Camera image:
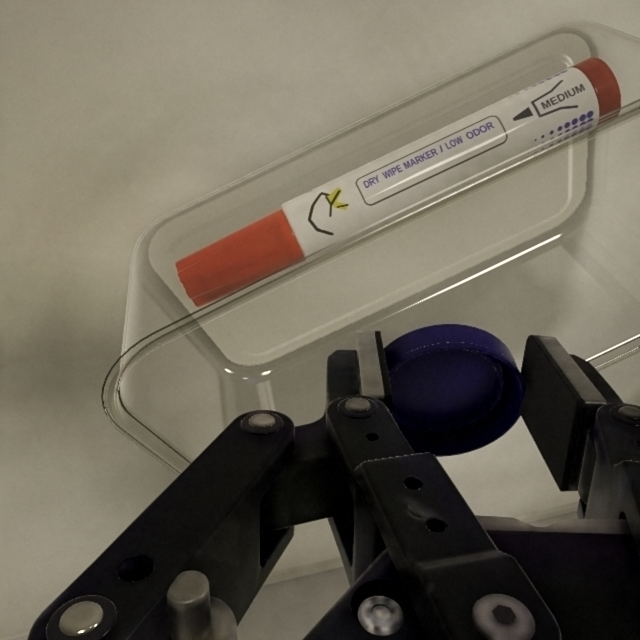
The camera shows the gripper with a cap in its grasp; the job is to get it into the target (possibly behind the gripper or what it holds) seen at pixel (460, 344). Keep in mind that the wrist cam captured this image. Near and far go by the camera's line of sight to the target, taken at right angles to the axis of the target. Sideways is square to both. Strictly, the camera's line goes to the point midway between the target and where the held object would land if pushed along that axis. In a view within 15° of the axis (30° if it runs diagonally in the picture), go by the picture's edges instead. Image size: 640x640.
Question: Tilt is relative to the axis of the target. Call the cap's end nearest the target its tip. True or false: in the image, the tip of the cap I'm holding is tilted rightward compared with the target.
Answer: True
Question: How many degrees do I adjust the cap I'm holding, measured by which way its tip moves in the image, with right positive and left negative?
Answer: -11.4°
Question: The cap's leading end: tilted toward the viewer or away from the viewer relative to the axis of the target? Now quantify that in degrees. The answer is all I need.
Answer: 17.4° away
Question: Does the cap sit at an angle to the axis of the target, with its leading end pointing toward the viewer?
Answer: no
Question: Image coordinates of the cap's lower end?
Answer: (440, 380)
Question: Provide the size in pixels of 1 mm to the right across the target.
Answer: 3.6
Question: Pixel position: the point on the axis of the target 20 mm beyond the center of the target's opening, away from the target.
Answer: (494, 400)
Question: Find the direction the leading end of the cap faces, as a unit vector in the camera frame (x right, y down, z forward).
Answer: [0.00, -0.62, 0.78]
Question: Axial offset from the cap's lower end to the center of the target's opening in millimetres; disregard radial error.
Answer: 7.6 mm
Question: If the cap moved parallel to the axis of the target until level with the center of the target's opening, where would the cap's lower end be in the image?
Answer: (428, 359)
